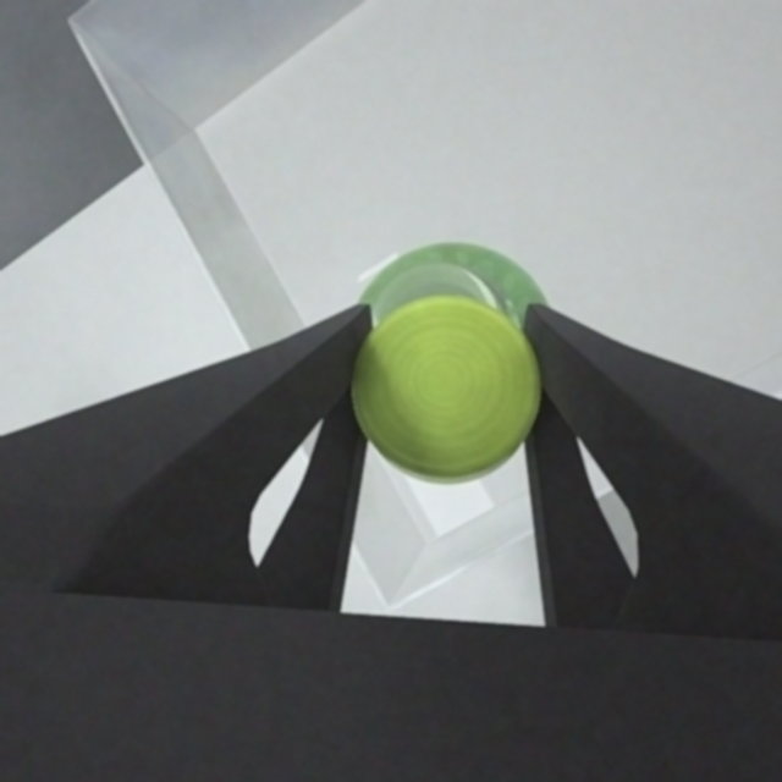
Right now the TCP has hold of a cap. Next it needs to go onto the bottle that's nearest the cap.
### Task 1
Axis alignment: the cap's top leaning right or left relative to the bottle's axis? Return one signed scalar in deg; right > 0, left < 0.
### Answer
+4.9
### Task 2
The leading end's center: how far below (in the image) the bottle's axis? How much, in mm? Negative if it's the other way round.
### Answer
+16.6
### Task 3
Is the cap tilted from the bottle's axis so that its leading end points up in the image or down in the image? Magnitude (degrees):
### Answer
Down, 11.3 degrees
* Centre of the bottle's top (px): x=426, y=320
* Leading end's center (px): x=445, y=397
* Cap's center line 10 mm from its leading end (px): x=444, y=383
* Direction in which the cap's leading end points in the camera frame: [0.12, 0.23, 0.96]
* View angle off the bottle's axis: 12.8 degrees
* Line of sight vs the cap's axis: 12.9 degrees
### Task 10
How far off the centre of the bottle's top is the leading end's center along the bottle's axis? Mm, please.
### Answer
Unclear when looking along the axis: probably 14 to 27 mm. A look from the side would settle it.
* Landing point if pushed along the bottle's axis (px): x=454, y=399
